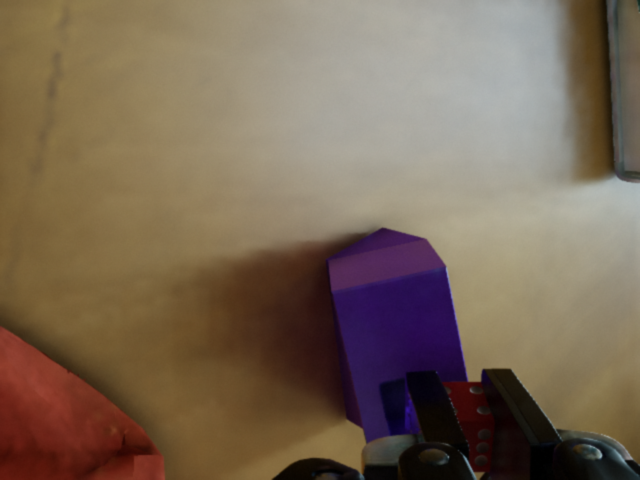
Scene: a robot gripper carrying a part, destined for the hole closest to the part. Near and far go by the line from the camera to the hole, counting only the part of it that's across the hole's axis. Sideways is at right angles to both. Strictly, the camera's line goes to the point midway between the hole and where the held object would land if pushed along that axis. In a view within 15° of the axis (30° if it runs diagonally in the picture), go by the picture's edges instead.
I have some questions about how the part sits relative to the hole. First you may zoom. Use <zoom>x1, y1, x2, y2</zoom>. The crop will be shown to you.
<zoom>340, 280, 540, 480</zoom>
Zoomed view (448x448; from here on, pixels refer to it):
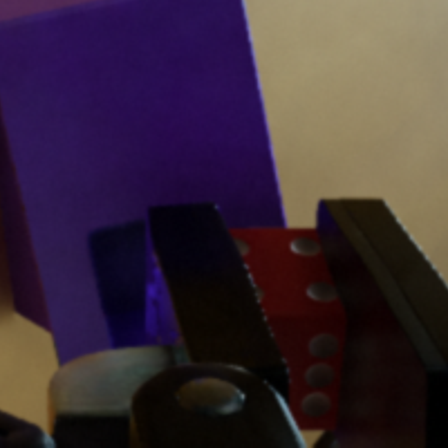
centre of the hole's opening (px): (164, 278)
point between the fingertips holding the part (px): (259, 289)
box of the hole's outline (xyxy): [84, 202, 243, 352]
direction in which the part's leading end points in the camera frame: [-0.02, -0.41, 0.91]
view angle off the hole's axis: 26.9°
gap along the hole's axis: 14 mm
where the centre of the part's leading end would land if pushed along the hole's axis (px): (230, 229)
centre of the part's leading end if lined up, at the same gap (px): (182, 335)

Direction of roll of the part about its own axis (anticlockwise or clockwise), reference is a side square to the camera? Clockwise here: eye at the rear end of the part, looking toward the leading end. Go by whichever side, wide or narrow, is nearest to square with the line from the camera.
clockwise

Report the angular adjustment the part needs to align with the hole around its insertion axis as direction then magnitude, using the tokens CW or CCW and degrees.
CCW 12.9

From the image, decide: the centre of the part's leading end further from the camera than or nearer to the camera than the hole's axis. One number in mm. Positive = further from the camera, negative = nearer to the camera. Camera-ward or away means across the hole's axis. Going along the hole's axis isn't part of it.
-3

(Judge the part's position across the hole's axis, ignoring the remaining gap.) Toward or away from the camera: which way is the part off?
Toward the camera

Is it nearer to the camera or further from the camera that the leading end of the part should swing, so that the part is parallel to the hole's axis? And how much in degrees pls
11.2° further

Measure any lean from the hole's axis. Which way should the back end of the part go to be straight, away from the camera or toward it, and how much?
Toward the camera, 11.2 degrees.
